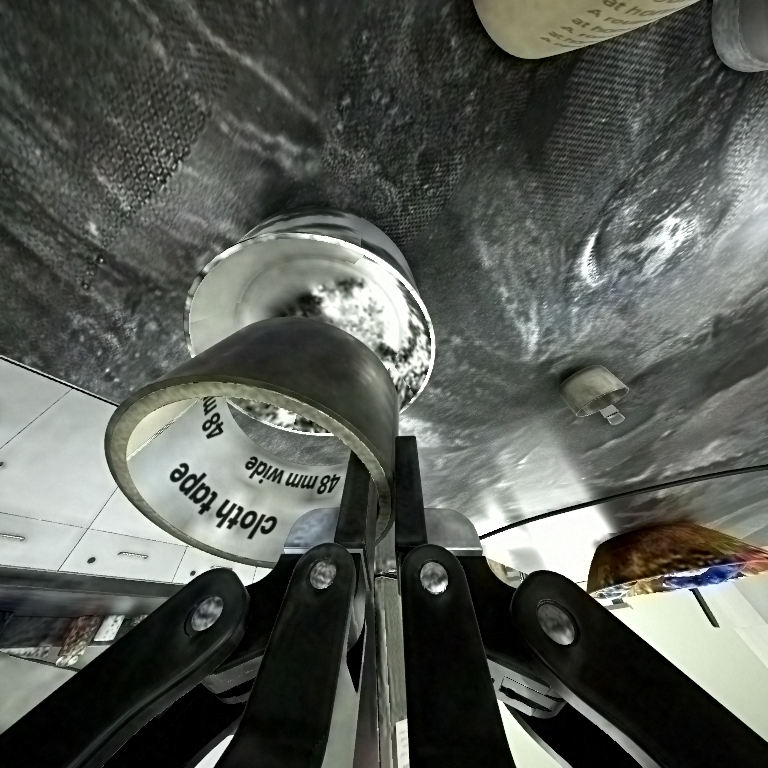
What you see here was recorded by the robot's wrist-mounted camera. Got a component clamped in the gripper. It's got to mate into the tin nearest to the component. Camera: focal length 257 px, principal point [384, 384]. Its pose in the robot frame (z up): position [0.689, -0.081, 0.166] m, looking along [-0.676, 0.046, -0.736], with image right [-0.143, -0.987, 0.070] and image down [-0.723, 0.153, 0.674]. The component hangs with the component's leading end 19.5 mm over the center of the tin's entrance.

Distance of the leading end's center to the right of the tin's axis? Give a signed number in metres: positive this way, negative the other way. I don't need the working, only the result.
-0.0016

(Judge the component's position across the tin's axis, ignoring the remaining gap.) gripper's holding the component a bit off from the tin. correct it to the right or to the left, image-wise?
to the right

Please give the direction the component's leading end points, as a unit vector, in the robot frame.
[-0.24, -0.08, -0.97]

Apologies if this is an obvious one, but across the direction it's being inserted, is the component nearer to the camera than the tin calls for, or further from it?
further

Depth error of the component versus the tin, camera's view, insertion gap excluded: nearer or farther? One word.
farther

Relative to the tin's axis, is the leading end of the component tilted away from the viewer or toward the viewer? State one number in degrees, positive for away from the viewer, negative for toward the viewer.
10

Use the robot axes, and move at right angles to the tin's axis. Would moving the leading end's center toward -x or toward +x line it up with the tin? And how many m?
0.0096 m +x

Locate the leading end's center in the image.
[306, 408]

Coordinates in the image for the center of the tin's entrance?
[318, 365]

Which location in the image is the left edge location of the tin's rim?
[189, 339]

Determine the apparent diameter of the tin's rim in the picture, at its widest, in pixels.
246

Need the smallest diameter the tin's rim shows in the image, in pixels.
189

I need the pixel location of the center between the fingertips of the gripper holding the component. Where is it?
[386, 457]

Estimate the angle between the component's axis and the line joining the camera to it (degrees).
40

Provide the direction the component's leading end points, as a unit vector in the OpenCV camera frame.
[0.05, -0.49, 0.87]

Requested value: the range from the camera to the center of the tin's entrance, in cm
13.4 cm

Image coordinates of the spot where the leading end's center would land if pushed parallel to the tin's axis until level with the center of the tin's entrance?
[312, 381]

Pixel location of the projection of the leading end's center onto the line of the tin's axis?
[313, 392]
